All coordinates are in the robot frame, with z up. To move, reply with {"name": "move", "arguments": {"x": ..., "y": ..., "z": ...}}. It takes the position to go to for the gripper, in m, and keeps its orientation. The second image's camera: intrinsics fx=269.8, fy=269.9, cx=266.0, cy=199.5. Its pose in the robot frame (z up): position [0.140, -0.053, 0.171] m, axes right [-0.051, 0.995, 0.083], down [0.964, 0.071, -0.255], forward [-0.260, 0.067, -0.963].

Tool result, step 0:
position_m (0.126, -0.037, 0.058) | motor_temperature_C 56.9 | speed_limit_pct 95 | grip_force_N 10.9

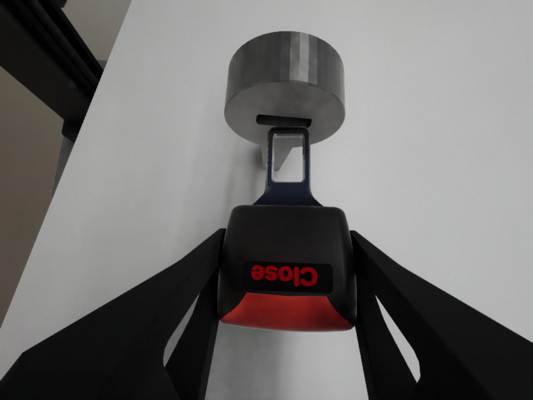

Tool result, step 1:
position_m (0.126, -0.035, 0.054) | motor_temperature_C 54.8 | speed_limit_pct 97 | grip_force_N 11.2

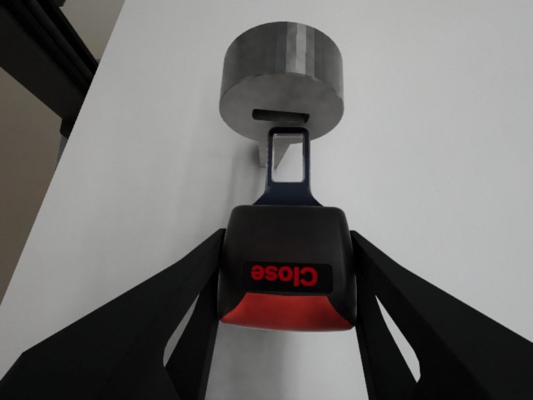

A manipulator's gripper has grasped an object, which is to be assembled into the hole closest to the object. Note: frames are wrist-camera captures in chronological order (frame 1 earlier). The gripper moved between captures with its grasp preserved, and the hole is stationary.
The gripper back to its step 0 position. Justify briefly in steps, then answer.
Now at (0.126, -0.035, 0.054)
Move by (0.000, -0.002, 0.004)
x: 0.126 + 0.000 = 0.126
y: -0.035 - 0.002 = -0.037
z: 0.054 + 0.004 = 0.058
So: {"name": "move", "arguments": {"x": 0.126, "y": -0.037, "z": 0.058}}
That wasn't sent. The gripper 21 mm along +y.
{"name": "move", "arguments": {"x": 0.126, "y": -0.014, "z": 0.054}}
